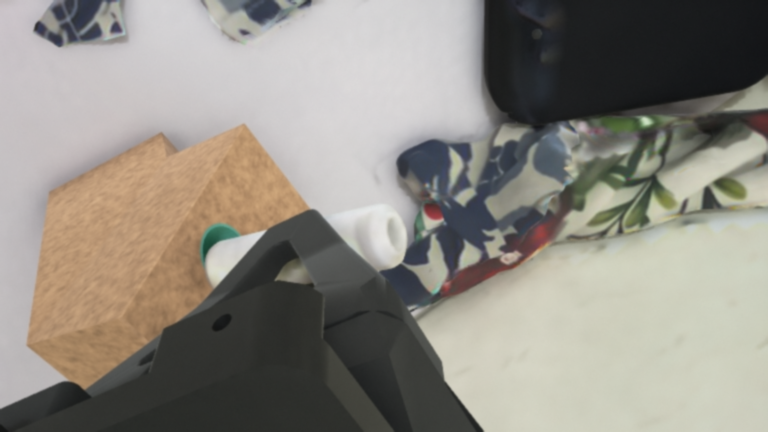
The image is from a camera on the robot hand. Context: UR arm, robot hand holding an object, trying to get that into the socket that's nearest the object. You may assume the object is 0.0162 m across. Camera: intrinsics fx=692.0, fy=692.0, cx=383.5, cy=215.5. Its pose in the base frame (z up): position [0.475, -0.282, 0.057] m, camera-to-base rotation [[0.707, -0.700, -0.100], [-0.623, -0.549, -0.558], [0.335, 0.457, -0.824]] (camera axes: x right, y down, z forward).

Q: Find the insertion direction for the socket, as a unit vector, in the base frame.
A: [-0.82, 0.11, -0.56]

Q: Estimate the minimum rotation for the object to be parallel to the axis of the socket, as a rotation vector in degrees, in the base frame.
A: [-1, 3, 2]

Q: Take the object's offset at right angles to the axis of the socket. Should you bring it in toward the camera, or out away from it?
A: Out away from it

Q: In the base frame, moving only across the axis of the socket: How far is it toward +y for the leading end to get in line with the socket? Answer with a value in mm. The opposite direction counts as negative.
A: -3

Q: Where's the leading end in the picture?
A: [220, 270]

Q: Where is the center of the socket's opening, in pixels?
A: [226, 257]

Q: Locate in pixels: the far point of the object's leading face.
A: [236, 265]

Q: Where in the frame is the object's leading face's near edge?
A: [202, 276]

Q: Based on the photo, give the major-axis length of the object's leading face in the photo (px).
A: 51 px

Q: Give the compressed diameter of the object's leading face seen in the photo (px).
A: 36 px

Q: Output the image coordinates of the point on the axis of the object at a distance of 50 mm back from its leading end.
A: [368, 239]

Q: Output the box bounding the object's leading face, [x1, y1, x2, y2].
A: [201, 245, 237, 295]

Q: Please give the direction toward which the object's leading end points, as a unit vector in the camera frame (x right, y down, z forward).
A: [-0.85, 0.19, 0.48]

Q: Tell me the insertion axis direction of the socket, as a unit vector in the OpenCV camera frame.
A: [-0.84, 0.26, 0.48]

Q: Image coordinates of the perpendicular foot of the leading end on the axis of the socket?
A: [234, 254]

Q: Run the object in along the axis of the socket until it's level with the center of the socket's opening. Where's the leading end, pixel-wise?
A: [212, 272]
